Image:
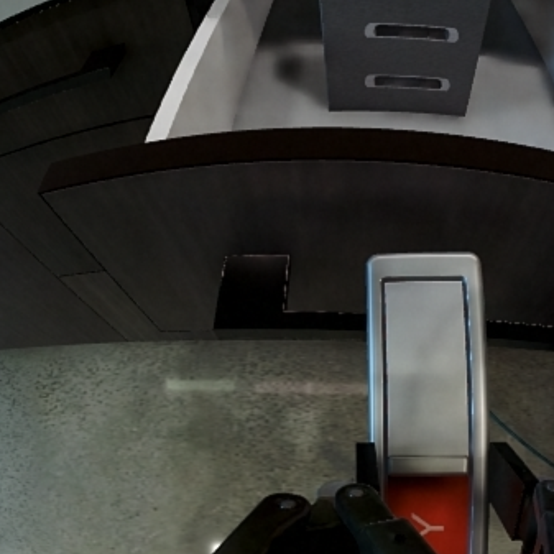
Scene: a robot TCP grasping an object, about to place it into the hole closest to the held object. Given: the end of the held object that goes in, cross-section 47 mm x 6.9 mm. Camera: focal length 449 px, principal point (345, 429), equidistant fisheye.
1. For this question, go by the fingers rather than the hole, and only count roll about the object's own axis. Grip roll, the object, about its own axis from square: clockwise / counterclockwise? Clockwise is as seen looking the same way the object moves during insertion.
counterclockwise

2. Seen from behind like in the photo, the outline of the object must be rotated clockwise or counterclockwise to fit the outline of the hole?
clockwise

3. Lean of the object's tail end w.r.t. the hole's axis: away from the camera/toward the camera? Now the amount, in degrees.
away, 11°

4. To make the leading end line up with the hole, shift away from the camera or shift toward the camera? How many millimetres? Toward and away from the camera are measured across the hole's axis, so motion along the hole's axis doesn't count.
away, 2.0 mm

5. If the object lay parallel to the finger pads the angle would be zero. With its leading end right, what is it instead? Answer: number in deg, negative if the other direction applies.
0

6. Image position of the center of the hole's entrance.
(411, 31)

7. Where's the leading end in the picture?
(422, 252)

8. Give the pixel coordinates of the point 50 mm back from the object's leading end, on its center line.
(428, 373)

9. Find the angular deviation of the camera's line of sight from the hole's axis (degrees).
28°

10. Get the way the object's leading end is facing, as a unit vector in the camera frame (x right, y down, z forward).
[-0.01, -1.00, 0.02]

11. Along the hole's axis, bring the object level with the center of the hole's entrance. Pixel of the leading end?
(400, 30)

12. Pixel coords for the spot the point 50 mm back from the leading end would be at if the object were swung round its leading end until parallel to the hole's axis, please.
(428, 367)
